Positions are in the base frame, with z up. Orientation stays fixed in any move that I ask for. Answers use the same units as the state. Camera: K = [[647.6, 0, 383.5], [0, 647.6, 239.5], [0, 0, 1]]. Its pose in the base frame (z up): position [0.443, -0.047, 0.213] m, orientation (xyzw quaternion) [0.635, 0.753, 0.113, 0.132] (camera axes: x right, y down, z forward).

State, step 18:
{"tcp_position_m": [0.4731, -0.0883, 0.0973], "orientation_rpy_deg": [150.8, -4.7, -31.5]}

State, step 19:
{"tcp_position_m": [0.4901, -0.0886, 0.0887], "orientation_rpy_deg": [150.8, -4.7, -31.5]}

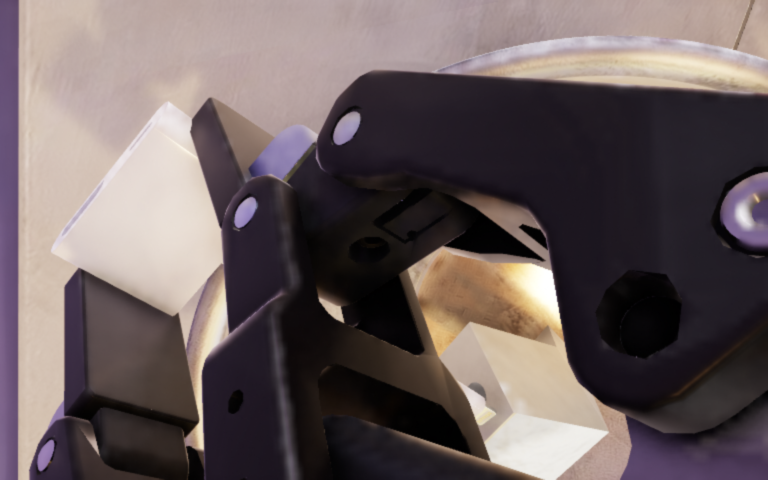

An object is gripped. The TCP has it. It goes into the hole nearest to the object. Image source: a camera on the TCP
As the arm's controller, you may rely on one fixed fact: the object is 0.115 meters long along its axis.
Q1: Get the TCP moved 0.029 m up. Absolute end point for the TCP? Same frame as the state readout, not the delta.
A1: [0.4901, -0.0886, 0.1177]

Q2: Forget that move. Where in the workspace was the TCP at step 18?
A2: [0.4731, -0.0883, 0.0973]

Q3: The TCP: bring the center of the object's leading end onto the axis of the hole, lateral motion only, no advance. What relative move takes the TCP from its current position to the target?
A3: [0.0014, -0.0047, -0.0080]
